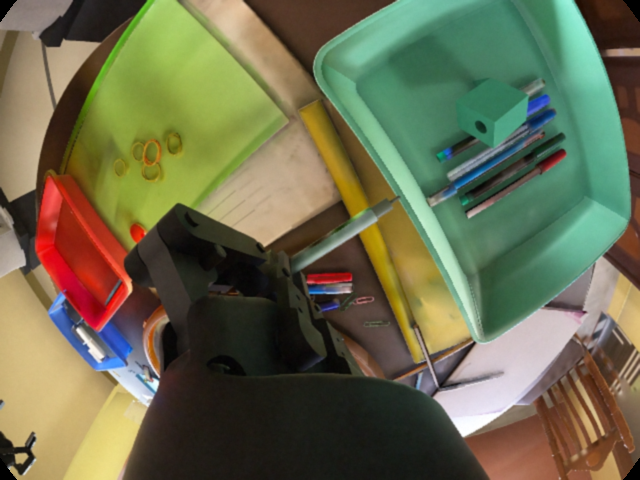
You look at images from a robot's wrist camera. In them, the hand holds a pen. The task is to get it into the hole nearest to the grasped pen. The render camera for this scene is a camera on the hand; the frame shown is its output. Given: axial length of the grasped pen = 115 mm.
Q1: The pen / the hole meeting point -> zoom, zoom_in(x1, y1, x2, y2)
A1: zoom_in(340, 10, 590, 260)
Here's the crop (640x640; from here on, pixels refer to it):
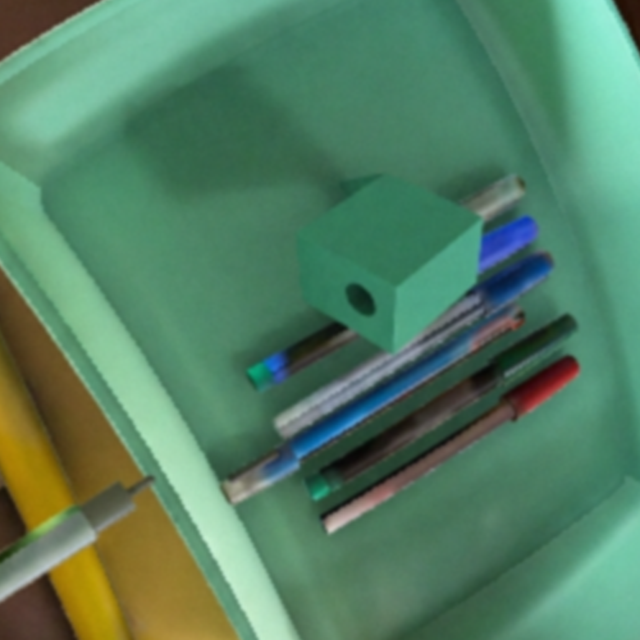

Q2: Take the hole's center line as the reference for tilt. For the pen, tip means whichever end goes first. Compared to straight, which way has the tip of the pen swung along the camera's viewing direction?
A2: Toward the camera

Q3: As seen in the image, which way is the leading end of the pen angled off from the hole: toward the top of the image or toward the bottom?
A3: bottom

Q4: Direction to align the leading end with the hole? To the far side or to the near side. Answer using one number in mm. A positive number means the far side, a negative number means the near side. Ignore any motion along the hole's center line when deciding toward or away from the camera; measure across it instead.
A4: 3

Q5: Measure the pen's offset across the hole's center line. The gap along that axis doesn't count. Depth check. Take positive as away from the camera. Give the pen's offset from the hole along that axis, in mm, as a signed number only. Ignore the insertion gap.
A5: -3

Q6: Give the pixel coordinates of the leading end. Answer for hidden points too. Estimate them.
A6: (155, 476)

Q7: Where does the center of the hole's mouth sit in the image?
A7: (360, 299)

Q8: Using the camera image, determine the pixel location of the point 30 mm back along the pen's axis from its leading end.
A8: (44, 548)

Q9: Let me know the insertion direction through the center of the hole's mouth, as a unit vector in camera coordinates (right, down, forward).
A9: [0.79, -0.60, -0.07]

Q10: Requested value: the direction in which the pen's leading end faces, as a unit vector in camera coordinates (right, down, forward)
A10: [0.82, -0.53, -0.23]

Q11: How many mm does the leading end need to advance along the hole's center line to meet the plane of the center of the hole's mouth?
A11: 79 mm

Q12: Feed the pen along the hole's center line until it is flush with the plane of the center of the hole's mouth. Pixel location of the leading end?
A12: (373, 304)

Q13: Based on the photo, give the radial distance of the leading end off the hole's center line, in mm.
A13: 5 mm
